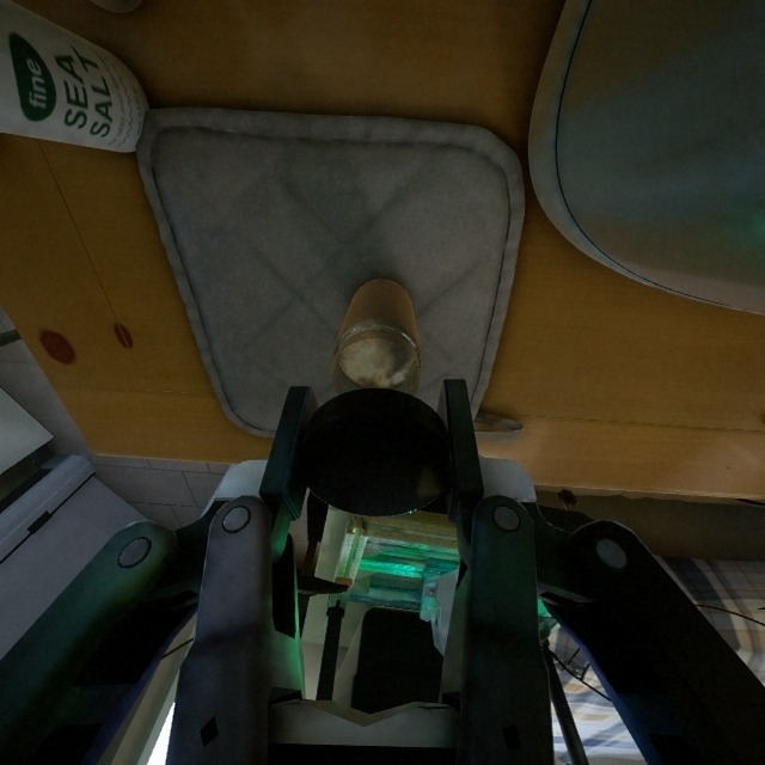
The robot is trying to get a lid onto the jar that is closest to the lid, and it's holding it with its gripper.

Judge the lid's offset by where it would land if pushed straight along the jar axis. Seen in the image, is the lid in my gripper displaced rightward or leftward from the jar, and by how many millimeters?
Rightward, 2.3 mm

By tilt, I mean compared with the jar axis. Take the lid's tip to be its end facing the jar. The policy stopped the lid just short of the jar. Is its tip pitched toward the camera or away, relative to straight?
Its tip is pitched toward the camera.

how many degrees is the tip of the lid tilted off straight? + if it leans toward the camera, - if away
+3°

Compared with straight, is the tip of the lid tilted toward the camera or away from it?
The tip is tilted 3° toward the camera.

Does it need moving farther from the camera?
No.

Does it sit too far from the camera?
Yes.

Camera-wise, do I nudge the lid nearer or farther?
nearer
